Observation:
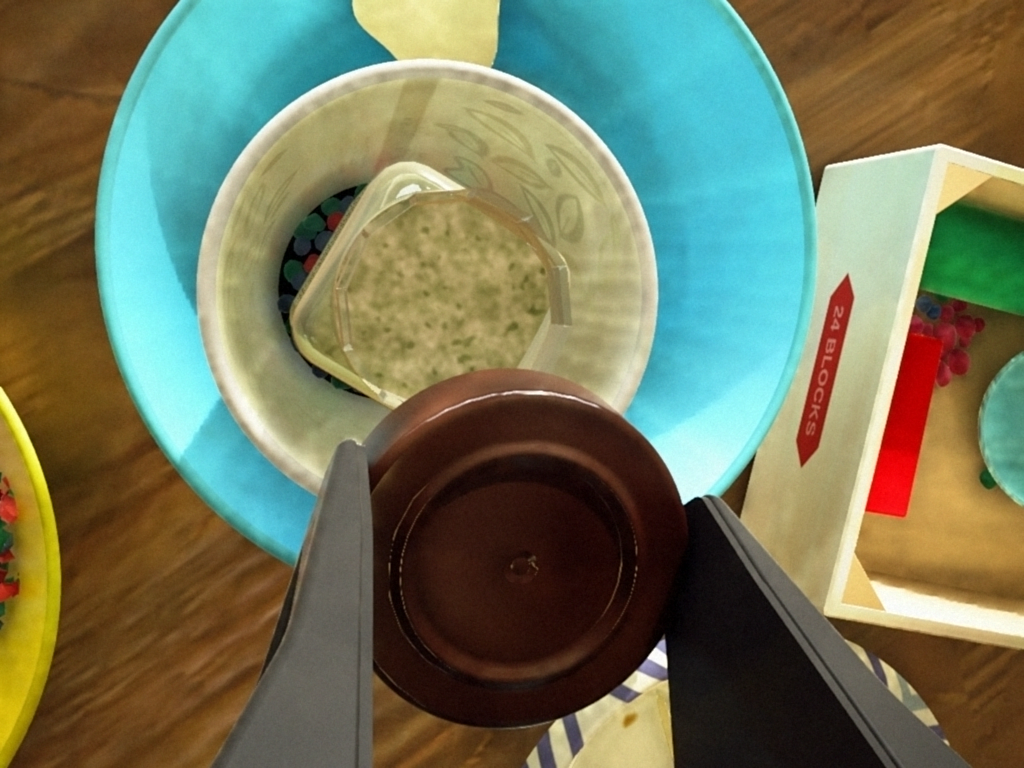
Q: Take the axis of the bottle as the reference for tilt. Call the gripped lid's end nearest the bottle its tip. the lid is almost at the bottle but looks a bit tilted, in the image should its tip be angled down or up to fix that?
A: its tip should be angled down.

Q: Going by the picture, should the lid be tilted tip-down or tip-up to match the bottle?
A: tip-down

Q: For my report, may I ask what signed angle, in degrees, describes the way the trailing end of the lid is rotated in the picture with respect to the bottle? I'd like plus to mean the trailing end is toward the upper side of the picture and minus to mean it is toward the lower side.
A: -7°

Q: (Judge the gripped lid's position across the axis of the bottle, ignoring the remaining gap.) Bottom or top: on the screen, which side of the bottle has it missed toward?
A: bottom
